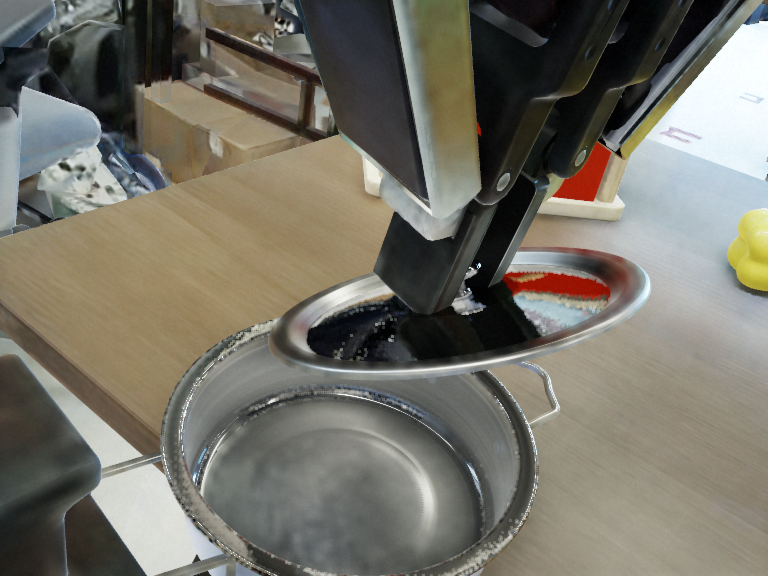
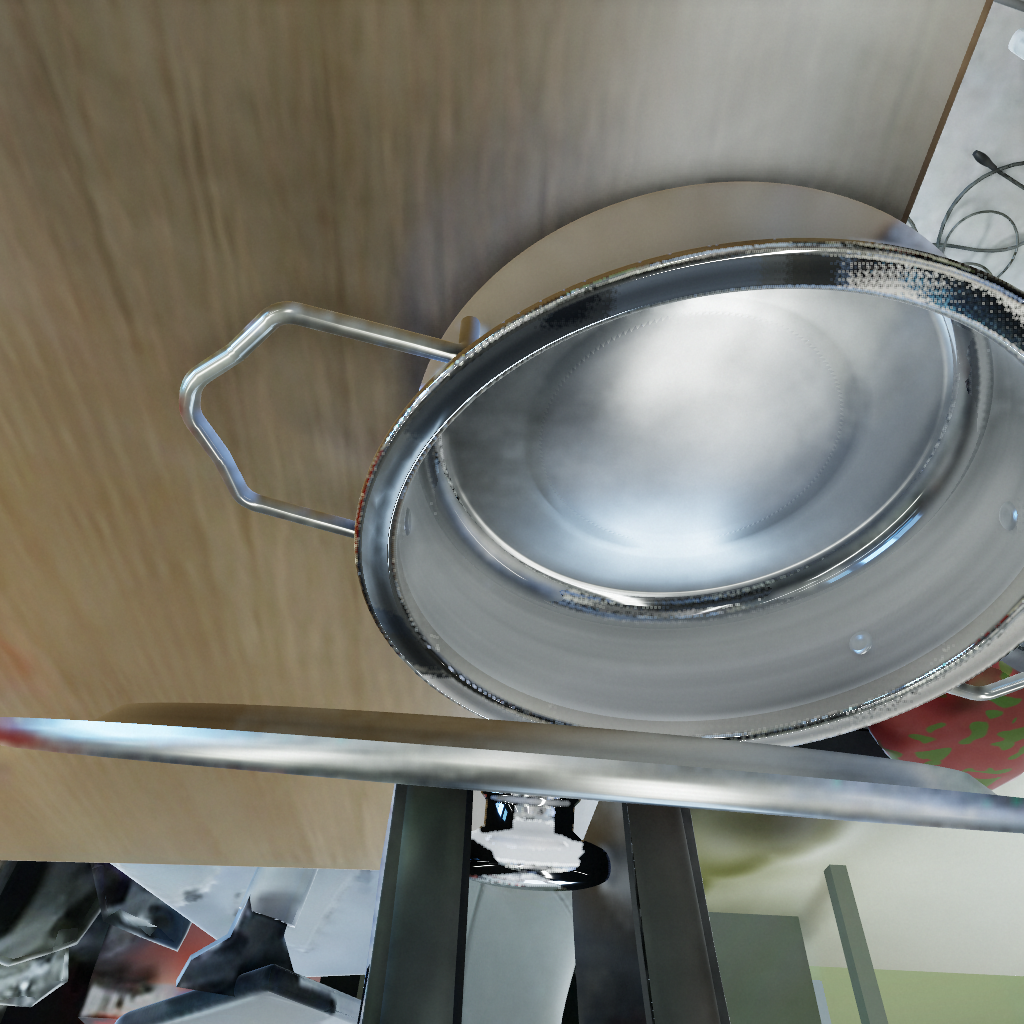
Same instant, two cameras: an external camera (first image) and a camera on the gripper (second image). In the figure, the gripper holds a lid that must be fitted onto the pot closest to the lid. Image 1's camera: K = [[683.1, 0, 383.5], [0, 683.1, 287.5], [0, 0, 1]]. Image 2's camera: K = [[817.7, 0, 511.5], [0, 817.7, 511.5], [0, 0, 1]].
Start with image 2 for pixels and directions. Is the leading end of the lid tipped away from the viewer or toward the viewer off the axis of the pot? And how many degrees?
toward, 26°

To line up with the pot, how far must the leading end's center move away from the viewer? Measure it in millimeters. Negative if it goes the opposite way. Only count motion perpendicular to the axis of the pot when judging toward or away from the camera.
13

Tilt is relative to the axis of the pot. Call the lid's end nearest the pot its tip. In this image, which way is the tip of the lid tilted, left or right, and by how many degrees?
Right, 8 degrees

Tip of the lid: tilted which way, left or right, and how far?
8° to the right

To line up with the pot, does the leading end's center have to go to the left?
no

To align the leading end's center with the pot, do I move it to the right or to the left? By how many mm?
right, 24 mm
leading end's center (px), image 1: (453, 308)
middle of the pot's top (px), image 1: (355, 422)
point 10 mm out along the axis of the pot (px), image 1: (360, 394)
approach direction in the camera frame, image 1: [-0.15, 0.82, 0.55]
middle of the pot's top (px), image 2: (717, 583)
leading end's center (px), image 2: (533, 747)
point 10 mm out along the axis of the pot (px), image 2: (730, 642)
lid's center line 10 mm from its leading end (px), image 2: (526, 849)
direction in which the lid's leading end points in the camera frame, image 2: [0.08, -0.95, 0.31]
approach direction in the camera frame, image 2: [0.02, -0.71, 0.70]
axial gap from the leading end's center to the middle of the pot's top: 30 mm
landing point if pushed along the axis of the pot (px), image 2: (533, 540)
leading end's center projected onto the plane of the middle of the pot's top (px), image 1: (432, 391)

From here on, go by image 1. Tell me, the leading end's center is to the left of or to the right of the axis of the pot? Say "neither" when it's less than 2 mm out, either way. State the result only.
right

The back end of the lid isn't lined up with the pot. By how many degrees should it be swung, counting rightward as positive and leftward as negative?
+22°
